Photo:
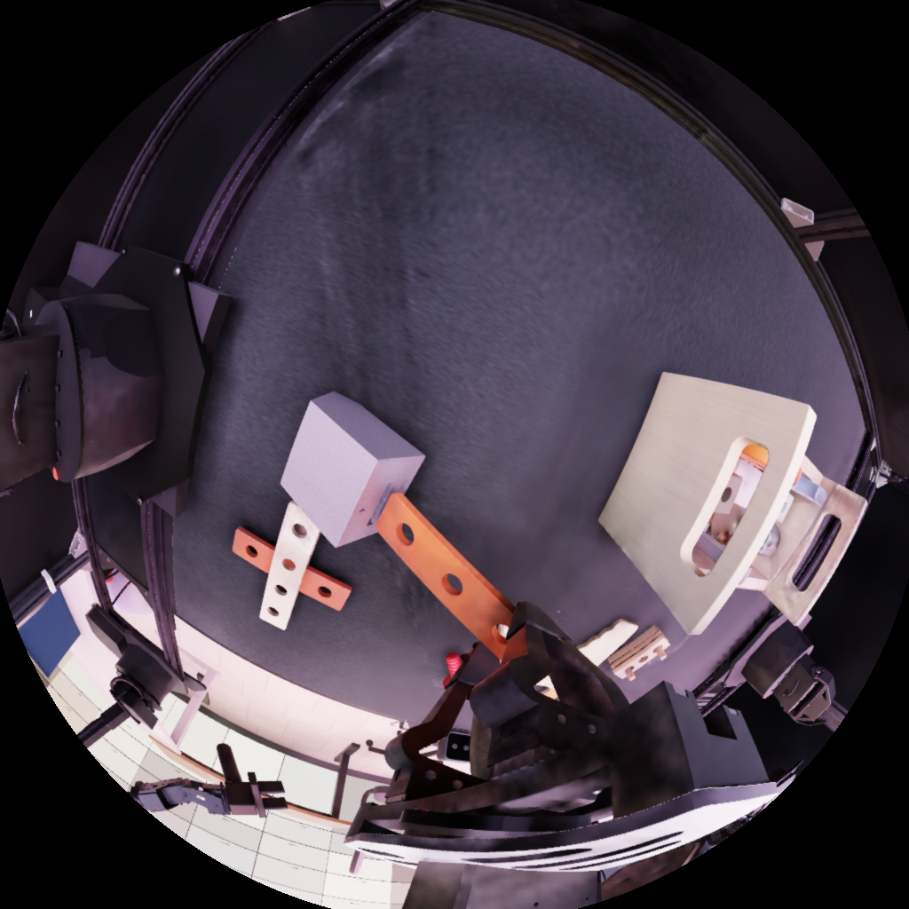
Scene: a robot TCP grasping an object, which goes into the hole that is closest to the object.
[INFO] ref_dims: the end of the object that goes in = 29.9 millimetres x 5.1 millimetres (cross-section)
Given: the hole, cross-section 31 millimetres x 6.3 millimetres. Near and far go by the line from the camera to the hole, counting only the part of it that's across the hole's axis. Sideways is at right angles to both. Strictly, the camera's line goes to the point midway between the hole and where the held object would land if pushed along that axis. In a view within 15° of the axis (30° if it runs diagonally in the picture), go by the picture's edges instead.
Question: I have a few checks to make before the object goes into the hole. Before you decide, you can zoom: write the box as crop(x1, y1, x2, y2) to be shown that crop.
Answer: crop(300, 430, 560, 690)
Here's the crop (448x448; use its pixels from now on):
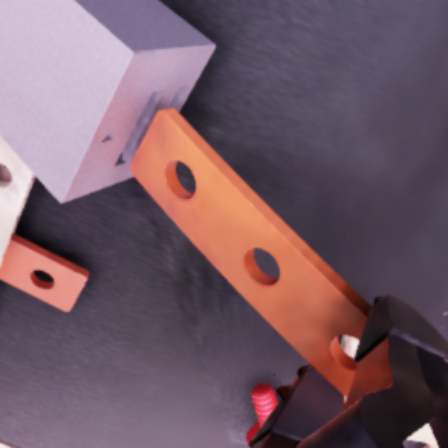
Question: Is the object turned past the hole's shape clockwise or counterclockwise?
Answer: counterclockwise
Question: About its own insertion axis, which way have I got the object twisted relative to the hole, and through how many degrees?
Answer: Counterclockwise, through 10.4 degrees.
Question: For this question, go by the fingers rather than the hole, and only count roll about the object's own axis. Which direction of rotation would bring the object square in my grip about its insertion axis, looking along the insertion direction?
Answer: Clockwise
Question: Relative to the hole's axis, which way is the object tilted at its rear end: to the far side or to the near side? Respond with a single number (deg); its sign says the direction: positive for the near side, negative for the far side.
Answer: +0.4
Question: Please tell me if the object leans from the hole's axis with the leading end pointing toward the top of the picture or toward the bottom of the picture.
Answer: up
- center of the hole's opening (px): [138, 129]
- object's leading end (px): [148, 137]
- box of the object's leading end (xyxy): [128, 103, 170, 168]
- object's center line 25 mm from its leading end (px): [199, 193]
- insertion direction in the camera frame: [-0.76, -0.56, 0.33]
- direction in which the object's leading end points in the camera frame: [-0.69, -0.63, 0.36]
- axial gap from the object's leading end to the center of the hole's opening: 4.4 mm
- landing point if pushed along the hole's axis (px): [138, 128]
